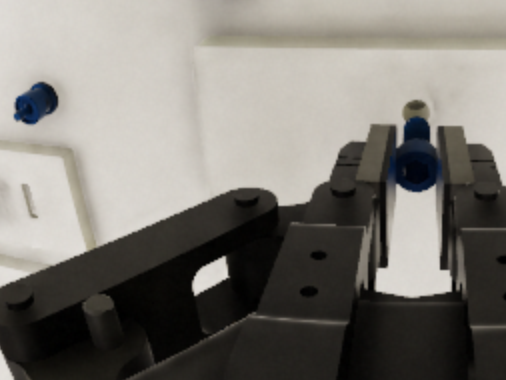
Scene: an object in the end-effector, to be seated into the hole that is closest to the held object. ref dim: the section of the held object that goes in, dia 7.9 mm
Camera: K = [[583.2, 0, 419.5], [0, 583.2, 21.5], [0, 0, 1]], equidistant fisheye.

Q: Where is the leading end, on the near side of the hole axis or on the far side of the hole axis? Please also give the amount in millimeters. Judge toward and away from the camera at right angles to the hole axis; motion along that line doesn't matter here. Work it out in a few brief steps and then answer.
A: Leading end at [416, 127], hole at [416, 113]
Gap along the axis ≈ 15.3 mm
Pushed straight in, it lands at [416, 108]
Its miss has a component of 4.6 px to the near side
Scale that way ≈ 2.81 px/mm
Offset = 4.6 / 2.81 = 1.6 mm
Answer: near side, 1.6 mm
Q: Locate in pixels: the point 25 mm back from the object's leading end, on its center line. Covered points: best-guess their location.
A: [416, 167]
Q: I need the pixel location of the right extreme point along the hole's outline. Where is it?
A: [430, 112]
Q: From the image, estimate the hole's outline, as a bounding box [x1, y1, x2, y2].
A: [402, 100, 430, 125]
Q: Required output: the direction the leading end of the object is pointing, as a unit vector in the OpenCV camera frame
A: [0.00, -0.25, 0.97]
